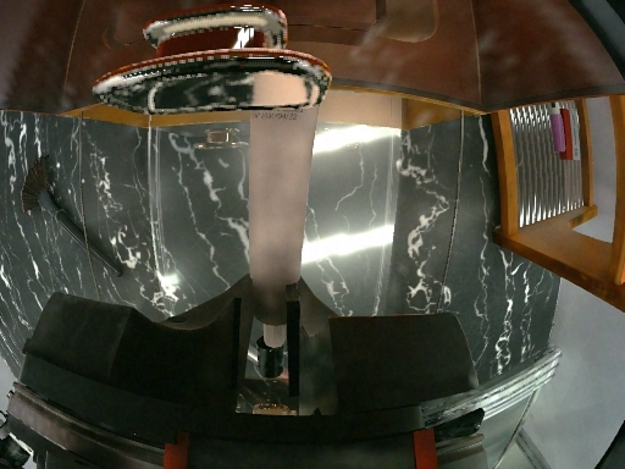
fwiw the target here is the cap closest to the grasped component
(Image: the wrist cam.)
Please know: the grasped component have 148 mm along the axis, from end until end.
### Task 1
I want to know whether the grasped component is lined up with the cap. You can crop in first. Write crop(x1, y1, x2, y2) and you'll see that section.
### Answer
crop(220, 260, 350, 390)
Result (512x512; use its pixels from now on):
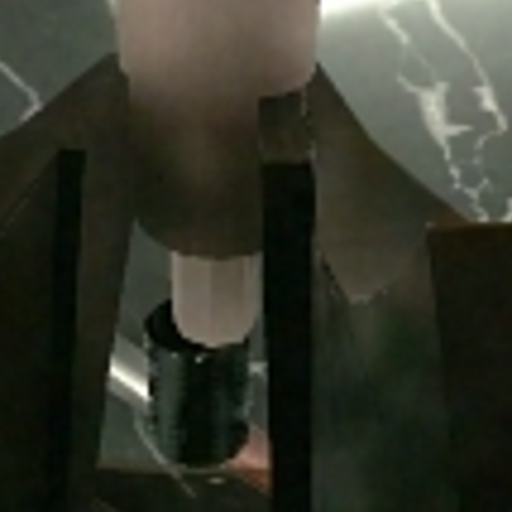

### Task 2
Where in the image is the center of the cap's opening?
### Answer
(198, 324)

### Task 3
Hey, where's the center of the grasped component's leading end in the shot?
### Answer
(214, 317)

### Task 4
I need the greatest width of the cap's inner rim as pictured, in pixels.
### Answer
89

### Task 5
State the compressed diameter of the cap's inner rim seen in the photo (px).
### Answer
52

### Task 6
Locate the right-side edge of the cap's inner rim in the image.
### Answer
(243, 324)

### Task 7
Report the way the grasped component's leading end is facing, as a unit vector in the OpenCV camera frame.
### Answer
[-0.08, 0.91, 0.40]

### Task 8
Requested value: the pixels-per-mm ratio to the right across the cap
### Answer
6.2

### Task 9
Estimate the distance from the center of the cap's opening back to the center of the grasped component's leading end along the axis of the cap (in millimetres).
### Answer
3.7

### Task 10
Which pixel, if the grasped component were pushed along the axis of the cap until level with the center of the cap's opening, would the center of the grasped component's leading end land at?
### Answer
(214, 335)

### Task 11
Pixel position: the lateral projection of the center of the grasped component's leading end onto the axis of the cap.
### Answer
(198, 305)

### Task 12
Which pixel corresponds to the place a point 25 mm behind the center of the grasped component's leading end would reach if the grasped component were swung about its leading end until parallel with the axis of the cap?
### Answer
(215, 178)

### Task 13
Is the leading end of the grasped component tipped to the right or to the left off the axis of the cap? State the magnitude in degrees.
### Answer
0°

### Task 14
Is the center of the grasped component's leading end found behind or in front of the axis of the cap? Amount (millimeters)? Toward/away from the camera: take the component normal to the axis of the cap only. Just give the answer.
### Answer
3.2 mm in front

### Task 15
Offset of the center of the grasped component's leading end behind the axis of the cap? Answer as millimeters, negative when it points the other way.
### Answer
-3.2

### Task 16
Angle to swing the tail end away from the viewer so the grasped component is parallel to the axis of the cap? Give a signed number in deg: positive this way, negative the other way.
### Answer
10
